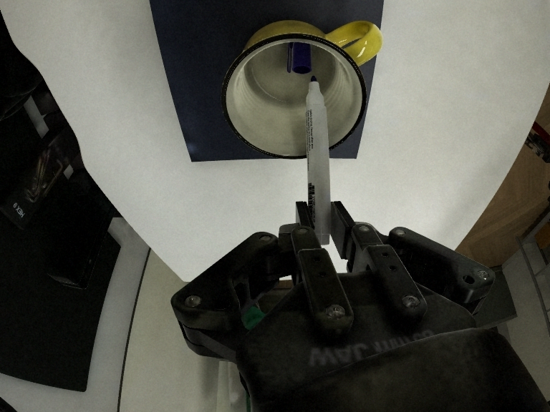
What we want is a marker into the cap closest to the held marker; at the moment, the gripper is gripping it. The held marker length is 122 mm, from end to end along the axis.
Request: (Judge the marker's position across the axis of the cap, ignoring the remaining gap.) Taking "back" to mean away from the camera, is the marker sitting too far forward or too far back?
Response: too far forward

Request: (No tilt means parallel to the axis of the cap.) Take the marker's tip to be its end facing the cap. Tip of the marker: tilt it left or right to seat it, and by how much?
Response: Right by 3°

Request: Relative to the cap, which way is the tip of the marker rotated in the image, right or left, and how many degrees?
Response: Left, 3 degrees

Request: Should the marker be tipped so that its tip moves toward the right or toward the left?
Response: Its tip should move toward the right.

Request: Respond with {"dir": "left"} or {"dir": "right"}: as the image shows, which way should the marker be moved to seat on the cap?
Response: {"dir": "left"}

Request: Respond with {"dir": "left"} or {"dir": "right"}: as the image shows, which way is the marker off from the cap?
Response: {"dir": "right"}

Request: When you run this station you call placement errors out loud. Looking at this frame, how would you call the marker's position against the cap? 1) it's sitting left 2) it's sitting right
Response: 2

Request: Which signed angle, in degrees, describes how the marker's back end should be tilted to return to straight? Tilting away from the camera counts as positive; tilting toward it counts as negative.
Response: +7°

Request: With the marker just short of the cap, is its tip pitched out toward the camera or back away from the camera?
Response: Back away from the camera

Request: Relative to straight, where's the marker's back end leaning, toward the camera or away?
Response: It's leaning toward the camera.
